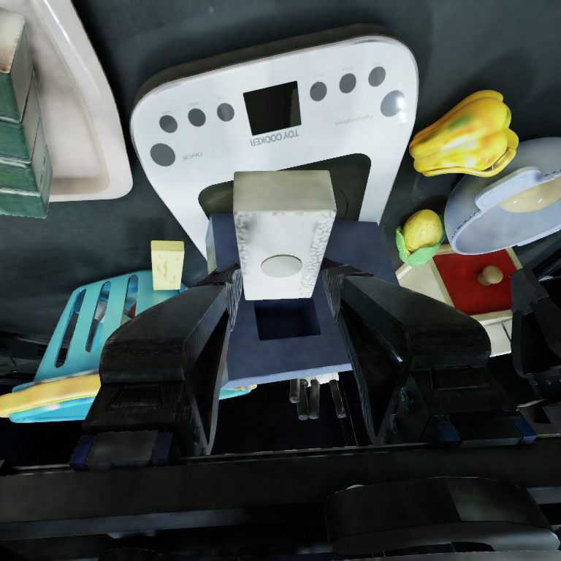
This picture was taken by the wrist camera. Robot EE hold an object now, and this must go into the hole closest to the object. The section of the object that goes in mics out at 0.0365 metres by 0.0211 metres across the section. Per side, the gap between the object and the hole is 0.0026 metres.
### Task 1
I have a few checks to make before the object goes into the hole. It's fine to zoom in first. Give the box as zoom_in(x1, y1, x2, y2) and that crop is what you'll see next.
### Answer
zoom_in(160, 110, 420, 370)
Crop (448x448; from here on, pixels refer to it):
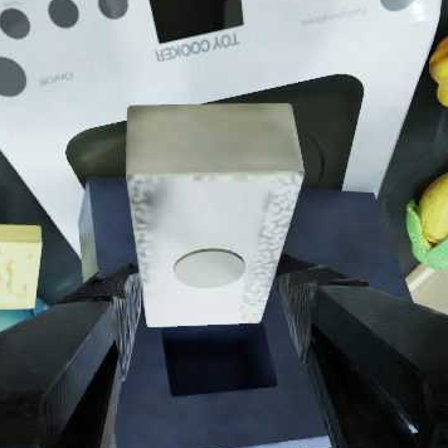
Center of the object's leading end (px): [202, 297]
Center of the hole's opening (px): [220, 356]
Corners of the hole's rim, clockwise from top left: [160, 326], [262, 321], [278, 386], [171, 397]
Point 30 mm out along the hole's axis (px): [252, 325]
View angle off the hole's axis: 28°
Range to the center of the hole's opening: 19.5 cm
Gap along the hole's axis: 24.6 mm
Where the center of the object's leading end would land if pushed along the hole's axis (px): [181, 325]
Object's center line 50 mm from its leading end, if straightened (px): [265, 211]
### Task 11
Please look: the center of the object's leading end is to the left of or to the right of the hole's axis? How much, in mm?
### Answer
Left, 14.9 mm
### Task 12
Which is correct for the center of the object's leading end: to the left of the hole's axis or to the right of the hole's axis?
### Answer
Left
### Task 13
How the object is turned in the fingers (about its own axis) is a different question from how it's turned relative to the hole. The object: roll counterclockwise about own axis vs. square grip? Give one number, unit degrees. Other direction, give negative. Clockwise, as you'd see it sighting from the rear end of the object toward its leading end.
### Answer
1
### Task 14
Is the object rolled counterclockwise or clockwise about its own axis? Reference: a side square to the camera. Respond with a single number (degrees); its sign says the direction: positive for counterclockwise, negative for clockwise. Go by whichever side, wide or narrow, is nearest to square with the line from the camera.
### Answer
7
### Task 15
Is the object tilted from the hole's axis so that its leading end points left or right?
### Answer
Right
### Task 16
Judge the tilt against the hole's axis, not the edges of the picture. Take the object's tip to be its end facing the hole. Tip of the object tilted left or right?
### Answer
Right
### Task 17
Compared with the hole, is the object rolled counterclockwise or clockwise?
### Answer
Clockwise
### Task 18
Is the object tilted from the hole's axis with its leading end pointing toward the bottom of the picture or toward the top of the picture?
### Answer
Down
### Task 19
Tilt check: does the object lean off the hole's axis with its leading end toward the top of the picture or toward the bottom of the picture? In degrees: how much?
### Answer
Down, 2°
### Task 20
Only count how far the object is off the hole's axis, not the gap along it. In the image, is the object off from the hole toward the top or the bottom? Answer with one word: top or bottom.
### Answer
top
